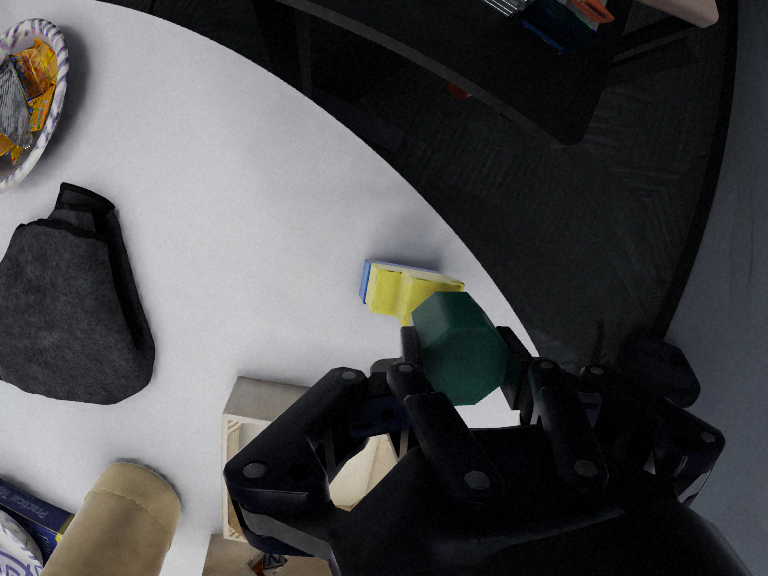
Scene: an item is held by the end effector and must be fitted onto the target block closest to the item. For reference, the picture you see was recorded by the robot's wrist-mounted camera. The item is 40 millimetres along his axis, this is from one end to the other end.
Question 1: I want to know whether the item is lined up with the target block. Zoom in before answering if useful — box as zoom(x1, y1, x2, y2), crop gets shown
zoom(350, 230, 510, 390)
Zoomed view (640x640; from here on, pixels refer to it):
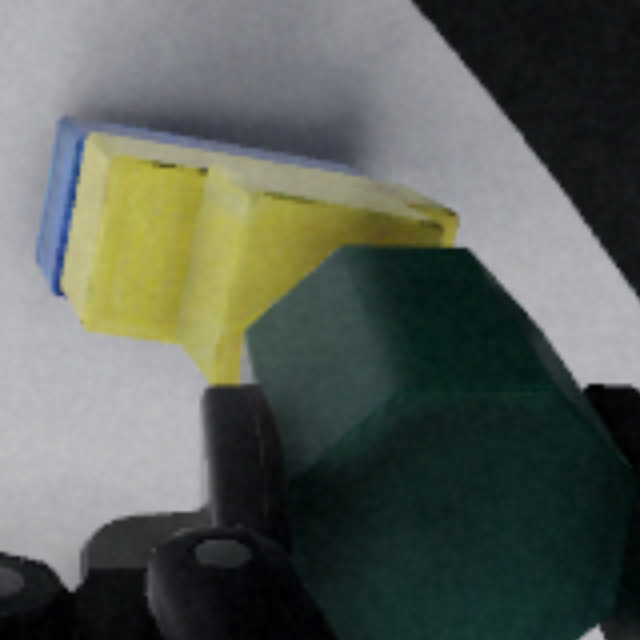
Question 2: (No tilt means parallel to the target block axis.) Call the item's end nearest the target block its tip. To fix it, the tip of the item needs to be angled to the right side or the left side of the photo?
It needs to be angled to the left side.
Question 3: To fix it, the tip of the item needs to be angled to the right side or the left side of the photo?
It needs to be angled to the left side.
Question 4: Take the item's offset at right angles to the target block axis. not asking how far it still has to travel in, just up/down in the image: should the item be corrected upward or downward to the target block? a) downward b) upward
b
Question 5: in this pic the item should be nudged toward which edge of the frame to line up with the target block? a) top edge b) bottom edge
a
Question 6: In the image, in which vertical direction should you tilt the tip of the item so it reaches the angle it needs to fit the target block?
Down
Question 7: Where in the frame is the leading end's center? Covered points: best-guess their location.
(388, 386)
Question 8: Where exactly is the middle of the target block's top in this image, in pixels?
(330, 308)
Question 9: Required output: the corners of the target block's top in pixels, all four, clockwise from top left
(252, 187), (451, 224), (403, 420), (206, 392)
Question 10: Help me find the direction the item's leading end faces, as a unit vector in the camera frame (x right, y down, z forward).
[-0.02, -0.33, 0.94]
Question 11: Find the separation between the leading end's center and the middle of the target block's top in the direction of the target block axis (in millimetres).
32 mm
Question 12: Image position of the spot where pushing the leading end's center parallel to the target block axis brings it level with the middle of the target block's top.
(313, 319)
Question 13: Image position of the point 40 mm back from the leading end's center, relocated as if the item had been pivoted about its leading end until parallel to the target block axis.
(519, 504)
